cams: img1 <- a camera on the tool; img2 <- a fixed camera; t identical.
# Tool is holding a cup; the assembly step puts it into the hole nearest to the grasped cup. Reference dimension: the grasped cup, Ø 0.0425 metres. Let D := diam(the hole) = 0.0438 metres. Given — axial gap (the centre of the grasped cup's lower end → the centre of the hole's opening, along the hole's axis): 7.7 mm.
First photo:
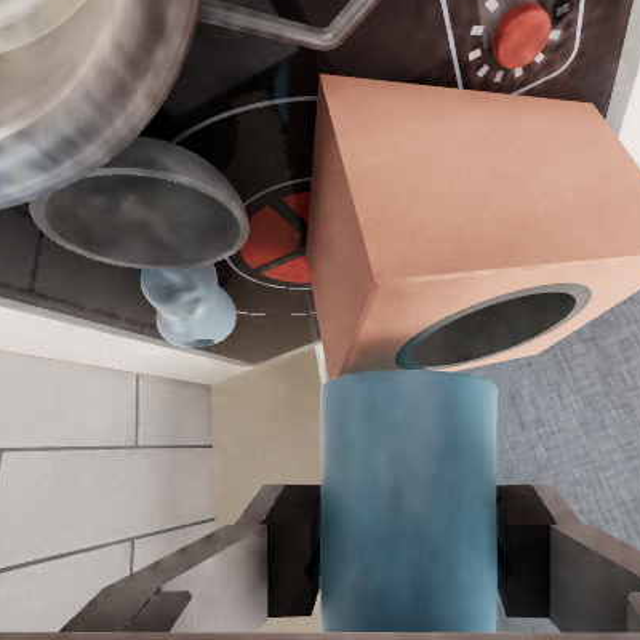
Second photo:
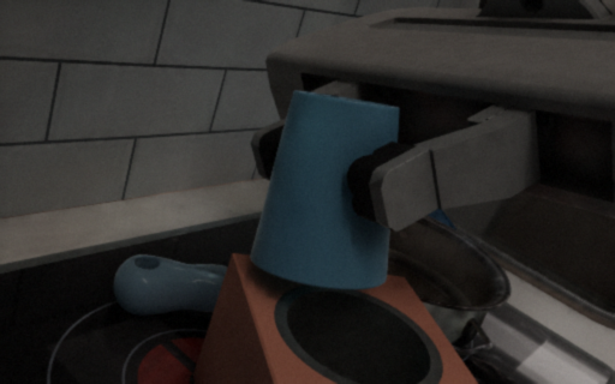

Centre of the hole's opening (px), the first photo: x=491, y=334
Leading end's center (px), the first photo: x=408, y=390
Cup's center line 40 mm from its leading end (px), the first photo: x=408, y=593
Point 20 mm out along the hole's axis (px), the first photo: x=522, y=412
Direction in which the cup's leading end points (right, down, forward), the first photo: [0.00, -0.90, 0.43]
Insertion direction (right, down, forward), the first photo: [-0.26, -0.87, 0.42]
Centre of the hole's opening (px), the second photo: x=359, y=335
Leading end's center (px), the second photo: x=318, y=266
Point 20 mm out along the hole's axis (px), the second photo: x=383, y=278
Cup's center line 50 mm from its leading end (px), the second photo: x=345, y=105
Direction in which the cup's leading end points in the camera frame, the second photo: [-0.16, 0.97, 0.17]
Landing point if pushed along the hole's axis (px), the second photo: x=310, y=287
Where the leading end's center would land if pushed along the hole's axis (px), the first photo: x=400, y=361
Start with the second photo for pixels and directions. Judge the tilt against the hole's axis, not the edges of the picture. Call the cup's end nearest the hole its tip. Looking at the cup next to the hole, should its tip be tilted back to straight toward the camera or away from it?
Its tip should be tilted back away from the camera.
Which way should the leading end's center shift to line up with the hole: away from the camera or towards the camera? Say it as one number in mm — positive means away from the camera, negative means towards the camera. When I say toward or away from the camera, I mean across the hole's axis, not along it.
-15.5
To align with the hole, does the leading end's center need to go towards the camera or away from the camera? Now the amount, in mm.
Towards, 15.5 mm
